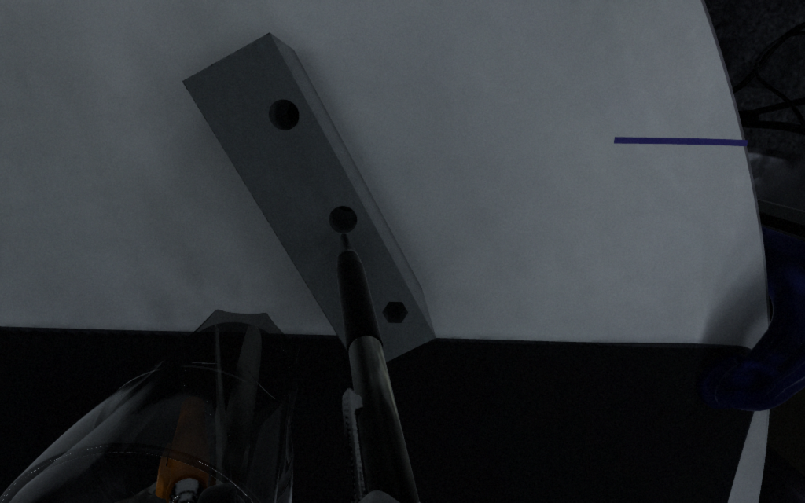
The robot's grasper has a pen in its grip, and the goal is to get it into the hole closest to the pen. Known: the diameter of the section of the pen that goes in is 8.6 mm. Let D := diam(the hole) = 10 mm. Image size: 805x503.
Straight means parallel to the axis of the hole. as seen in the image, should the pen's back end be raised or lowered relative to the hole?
it should be raised.
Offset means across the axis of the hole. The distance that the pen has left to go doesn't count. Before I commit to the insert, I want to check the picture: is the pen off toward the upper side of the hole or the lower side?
It's off toward the lower side in the picture.
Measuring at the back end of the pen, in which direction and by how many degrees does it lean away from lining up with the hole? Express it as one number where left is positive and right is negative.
-7°
